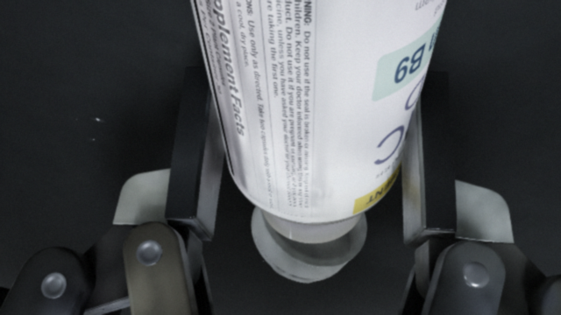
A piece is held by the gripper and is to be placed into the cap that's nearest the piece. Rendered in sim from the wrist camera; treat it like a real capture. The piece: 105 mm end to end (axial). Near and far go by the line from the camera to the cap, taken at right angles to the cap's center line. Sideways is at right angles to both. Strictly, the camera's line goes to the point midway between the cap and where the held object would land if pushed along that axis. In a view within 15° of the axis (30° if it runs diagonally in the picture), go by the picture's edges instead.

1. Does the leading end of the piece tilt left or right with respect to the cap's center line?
right
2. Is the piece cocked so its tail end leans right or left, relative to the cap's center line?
left
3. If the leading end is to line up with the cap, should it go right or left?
right
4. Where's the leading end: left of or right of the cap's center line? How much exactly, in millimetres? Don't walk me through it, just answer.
left, 4.2 mm
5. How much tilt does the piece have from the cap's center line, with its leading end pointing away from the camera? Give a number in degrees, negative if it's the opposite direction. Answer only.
12
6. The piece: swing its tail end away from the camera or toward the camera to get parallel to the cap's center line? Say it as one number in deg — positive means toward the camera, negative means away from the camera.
-12
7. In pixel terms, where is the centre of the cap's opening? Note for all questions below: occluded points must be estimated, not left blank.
(315, 212)
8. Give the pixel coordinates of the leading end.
(312, 196)
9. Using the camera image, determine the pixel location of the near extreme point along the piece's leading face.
(286, 237)
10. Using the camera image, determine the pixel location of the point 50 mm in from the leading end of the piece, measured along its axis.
(313, 90)
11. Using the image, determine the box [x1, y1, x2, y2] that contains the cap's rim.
[267, 171, 361, 259]
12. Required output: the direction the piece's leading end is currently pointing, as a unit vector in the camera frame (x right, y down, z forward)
[0.05, 0.60, 0.80]
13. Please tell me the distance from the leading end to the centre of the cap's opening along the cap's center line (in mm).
8.6 mm
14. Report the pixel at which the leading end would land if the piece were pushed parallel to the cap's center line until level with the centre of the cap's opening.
(303, 208)
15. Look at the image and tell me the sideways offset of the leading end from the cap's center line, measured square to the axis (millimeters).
4.5 mm
